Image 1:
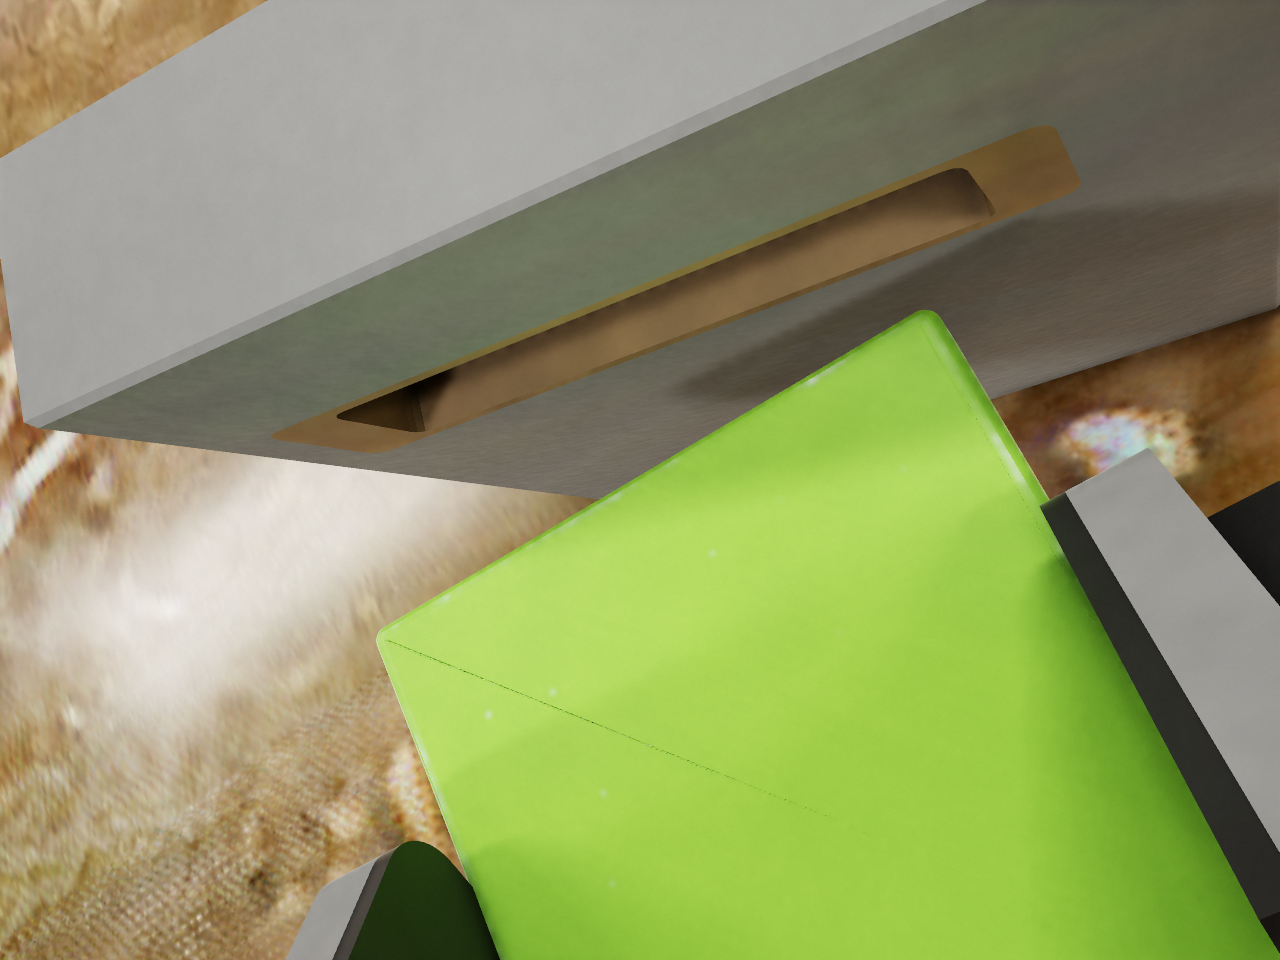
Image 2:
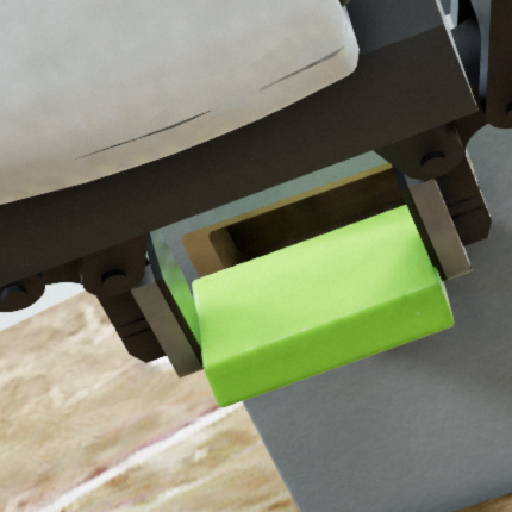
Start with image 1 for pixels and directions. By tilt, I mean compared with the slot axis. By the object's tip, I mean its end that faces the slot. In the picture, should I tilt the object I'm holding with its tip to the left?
No
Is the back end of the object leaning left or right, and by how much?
Right, 11°
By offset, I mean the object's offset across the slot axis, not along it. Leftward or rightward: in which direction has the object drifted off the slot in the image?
Leftward
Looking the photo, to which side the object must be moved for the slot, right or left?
Right
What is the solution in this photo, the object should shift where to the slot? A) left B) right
B
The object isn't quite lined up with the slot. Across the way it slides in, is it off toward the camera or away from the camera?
away
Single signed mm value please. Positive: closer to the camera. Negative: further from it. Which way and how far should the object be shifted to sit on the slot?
3.6
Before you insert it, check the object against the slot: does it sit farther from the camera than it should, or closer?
Farther
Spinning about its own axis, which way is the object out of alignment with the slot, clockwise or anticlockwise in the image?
It's out clockwise.
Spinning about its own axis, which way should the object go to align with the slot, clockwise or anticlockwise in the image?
It should go anticlockwise.
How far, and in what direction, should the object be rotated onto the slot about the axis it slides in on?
5 degrees counterclockwise
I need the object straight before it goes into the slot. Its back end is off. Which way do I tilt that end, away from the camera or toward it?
Away from the camera.
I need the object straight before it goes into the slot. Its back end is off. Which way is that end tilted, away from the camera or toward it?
Toward the camera.
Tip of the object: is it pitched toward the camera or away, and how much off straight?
Away, 8°
